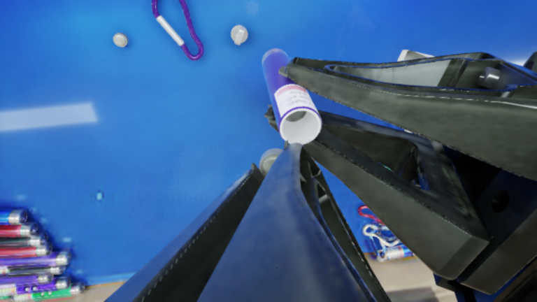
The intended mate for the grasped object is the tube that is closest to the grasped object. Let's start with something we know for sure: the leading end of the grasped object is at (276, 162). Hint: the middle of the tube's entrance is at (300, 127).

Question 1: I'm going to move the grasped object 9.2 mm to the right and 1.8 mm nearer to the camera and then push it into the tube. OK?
Not yet. Swing the grasped object's back end 10° to the right and 9° further from the camera, pivoting on its leading end. Then make that move, and guide it straight in.
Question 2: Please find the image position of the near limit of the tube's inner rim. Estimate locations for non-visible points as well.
(295, 111)
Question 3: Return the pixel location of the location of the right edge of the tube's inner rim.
(318, 121)
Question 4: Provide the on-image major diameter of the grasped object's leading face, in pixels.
33
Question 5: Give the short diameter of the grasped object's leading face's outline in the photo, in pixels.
28
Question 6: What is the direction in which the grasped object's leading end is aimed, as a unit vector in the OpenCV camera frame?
[0.11, -0.46, 0.88]
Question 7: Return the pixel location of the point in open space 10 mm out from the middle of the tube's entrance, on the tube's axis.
(307, 145)
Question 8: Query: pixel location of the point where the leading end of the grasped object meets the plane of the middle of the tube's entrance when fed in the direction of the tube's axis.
(271, 141)
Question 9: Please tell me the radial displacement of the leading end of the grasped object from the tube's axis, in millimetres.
9.4
